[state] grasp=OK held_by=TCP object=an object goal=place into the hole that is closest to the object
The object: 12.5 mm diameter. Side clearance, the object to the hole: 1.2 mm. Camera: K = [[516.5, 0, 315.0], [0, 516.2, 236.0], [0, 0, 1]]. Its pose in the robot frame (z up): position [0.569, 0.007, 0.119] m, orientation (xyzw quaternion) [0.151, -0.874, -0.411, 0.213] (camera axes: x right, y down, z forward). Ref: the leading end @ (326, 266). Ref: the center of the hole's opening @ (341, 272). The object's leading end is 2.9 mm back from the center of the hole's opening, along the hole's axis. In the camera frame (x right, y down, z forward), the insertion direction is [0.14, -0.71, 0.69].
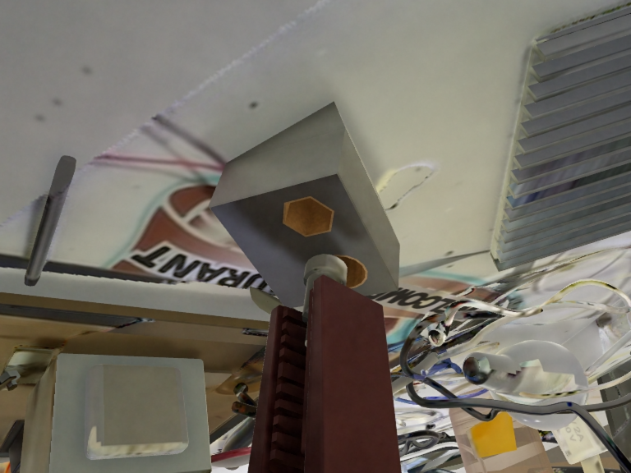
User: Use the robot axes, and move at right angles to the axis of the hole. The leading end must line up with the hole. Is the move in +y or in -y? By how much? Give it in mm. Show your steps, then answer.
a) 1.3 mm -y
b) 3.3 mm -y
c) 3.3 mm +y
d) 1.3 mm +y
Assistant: Move right ≈ 4.8 mm, along [-0.84, -0.37, 0.39]
Move away from the camera ≈ 5.5 mm, along [-0.36, 0.93, 0.11]
y: 4.8 × -0.37 + 5.5 × 0.93 = 3.3 mm
=> c
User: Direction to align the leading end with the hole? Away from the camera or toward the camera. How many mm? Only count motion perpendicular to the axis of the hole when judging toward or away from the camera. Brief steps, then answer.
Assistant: Leading end at (326, 266), hole at (341, 272)
Gap along the axis ≈ 2.9 mm
Pushed straight in, it lands at (327, 258)
Its miss has a component of 11.5 px toward the camera
Scale that way ≈ 2.11 px/mm
Offset = 11.5 / 2.11 = 5.5 mm
=> 5.5 mm away
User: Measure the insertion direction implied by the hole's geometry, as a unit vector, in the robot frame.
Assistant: [-0.40, -0.05, -0.92]
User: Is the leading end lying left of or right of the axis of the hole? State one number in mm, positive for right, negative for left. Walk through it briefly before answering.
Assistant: Leading end at (326, 266), hole at (341, 272)
Gap along the axis ≈ 2.9 mm
Pushed straight in, it lands at (327, 258)
Its miss has a component of 15.4 px left
Scale that way ≈ 3.23 px/mm
Offset = 15.4 / 3.23 = 4.8 mm
=> -4.8
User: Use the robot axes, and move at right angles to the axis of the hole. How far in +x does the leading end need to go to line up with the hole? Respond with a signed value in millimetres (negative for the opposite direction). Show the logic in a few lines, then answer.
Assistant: Move right ≈ 4.8 mm, along [-0.84, -0.37, 0.39]
Move away from the camera ≈ 5.5 mm, along [-0.36, 0.93, 0.11]
x: 4.8 × -0.84 + 5.5 × -0.36 = -6.0 mm
=> -6.0
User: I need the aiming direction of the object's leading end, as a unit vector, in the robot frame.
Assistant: [-0.37, -0.02, -0.93]
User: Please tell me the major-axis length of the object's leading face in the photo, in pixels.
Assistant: 42
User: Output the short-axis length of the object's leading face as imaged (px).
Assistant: 27
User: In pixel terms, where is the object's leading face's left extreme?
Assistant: (305, 263)
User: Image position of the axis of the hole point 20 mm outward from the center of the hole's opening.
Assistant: (334, 325)
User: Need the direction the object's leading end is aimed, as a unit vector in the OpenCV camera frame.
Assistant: [0.10, -0.71, 0.70]
